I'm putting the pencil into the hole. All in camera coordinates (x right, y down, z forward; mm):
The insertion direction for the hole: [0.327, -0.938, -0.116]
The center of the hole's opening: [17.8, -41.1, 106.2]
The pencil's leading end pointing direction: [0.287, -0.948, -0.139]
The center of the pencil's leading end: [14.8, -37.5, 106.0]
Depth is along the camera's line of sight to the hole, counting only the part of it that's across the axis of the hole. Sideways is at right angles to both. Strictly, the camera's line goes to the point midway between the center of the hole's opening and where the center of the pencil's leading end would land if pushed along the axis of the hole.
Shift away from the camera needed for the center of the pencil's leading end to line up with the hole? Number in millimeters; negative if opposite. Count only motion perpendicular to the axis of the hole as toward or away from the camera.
0.7
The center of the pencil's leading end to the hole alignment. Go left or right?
Right
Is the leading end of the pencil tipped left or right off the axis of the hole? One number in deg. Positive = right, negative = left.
-2
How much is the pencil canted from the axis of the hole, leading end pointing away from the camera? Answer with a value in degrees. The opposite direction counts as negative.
-1
